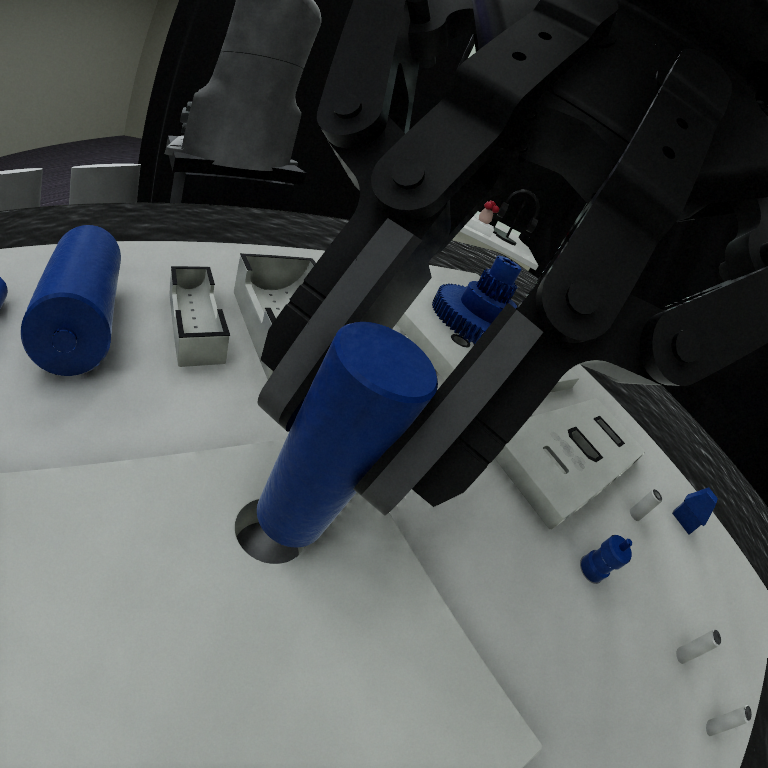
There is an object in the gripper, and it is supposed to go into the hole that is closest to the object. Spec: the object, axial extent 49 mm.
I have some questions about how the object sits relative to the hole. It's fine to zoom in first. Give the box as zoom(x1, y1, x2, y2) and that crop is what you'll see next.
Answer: zoom(120, 270, 480, 630)
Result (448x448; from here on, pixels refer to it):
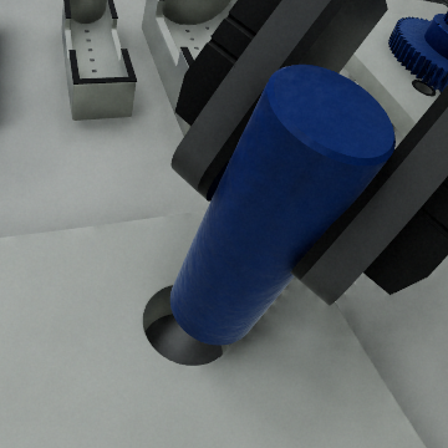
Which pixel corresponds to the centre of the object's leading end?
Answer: (212,305)
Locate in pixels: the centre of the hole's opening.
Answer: (189,322)
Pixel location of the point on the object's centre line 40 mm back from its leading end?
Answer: (303,159)
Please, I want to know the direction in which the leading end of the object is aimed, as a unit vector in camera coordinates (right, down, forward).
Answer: [-0.45, 0.68, 0.58]
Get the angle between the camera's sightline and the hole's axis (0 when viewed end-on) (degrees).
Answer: 28 degrees
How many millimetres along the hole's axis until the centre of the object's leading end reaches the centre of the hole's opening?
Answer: 4 mm
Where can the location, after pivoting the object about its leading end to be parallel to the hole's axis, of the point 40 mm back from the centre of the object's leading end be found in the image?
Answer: (270,141)
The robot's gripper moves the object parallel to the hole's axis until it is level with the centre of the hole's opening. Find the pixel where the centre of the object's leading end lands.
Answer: (209,315)
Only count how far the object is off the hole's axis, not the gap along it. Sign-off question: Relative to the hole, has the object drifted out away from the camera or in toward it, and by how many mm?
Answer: Out away from the camera, 3 mm
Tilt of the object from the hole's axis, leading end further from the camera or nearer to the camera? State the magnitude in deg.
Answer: Further, 1 degree
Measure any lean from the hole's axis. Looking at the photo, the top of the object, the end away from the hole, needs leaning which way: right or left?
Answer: left
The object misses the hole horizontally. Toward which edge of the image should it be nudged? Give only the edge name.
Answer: left
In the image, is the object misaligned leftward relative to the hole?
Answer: No
